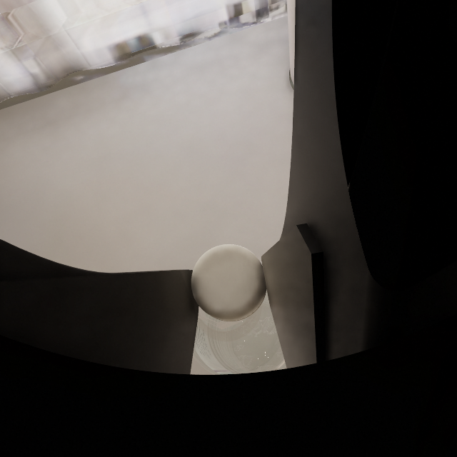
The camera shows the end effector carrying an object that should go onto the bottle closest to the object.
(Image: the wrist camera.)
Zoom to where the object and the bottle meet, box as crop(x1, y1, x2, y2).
crop(170, 190, 330, 350)
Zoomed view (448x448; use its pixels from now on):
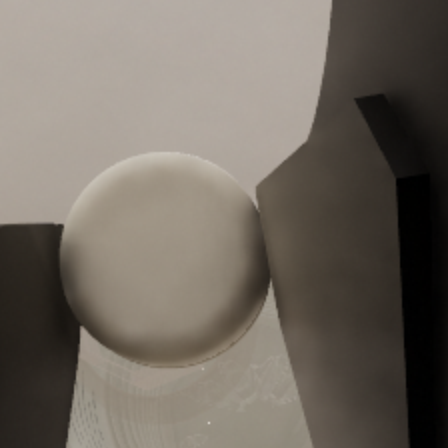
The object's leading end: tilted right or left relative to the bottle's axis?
left
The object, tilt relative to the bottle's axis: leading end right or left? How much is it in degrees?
left, 4 degrees
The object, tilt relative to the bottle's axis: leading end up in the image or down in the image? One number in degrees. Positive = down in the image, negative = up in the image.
-6
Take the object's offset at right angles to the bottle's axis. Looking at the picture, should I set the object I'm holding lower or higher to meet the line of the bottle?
lower
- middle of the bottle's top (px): [138, 298]
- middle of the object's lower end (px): [171, 264]
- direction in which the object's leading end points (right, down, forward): [0.13, 0.32, 0.94]
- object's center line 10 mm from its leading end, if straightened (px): [156, 245]
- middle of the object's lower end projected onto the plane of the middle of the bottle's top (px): [175, 269]
